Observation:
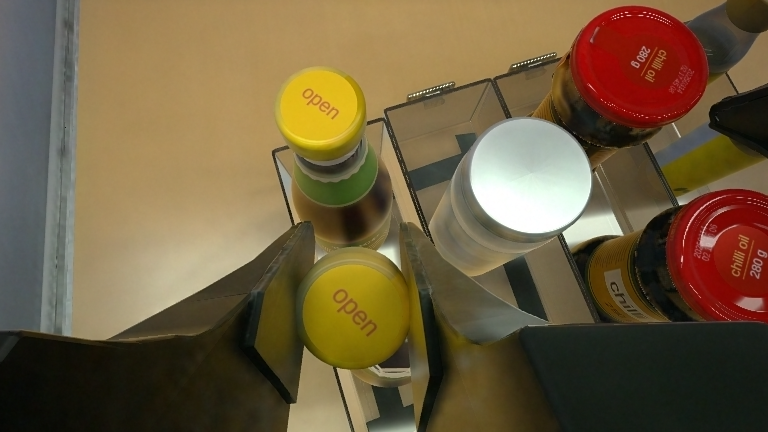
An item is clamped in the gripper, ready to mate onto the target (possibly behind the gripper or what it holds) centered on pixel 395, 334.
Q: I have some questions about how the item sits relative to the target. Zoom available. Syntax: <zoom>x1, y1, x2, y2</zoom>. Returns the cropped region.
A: <zoom>250, 182, 500, 432</zoom>
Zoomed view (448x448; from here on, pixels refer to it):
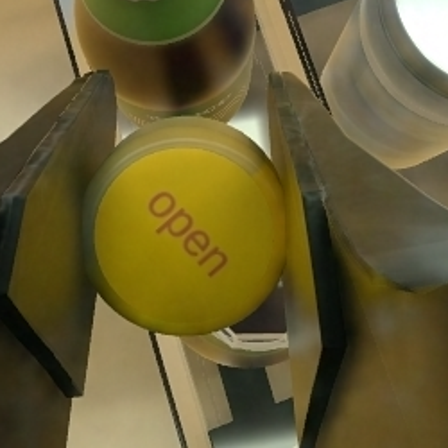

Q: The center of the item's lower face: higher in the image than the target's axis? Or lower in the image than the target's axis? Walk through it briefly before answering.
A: Leading end at (187, 212), target at (261, 272)
Gap along the axis ≈ 8.9 mm
Pushed straight on, it lands at (190, 215)
Its miss has a component of 57.1 px up in the image
Scale that way ≈ 5.81 px/mm
Offset = 57.1 / 5.81 = 9.8 mm
Answer: higher

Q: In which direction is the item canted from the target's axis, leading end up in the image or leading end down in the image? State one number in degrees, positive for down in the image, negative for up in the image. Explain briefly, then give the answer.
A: Leading end at (187, 212)
10 mm back along its center line: (185, 230)
If it were straight, that would be at (184, 209)
The difference has a component of 20.7 px down in the image
At about 6.61 px/mm, that's 20.7 / 6.61 = 3.1 mm
Its back end leans asin(3.1 / 10) = 18° that way, so its leading end points up in the image
Answer: -18

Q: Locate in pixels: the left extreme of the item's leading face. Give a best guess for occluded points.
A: (89, 213)

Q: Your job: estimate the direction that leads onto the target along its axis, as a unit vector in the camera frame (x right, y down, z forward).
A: [-0.01, 0.24, 0.97]

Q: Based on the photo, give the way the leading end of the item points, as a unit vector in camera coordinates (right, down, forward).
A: [-0.02, -0.08, 1.00]

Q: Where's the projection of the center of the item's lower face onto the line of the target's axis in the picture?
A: (263, 273)
